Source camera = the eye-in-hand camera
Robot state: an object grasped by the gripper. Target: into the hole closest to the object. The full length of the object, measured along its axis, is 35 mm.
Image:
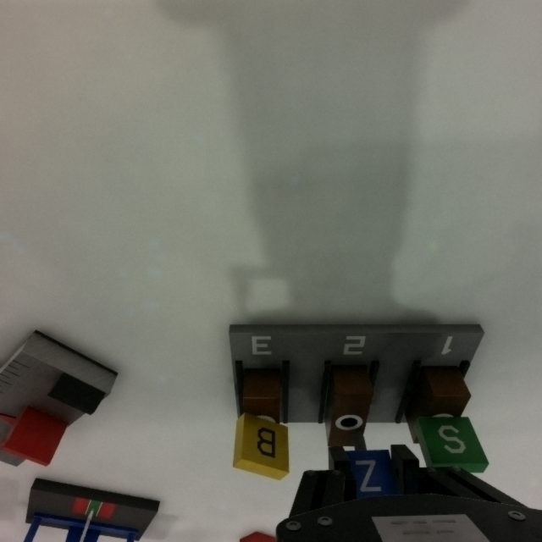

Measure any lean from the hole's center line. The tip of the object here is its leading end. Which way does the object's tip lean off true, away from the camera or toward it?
Toward

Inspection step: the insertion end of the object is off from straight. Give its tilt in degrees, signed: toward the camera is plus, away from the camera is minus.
5°

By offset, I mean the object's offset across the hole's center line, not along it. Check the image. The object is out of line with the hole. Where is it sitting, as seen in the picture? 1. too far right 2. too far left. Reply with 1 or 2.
1

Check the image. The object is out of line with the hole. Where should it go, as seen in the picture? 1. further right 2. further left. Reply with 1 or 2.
2

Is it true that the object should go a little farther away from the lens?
No
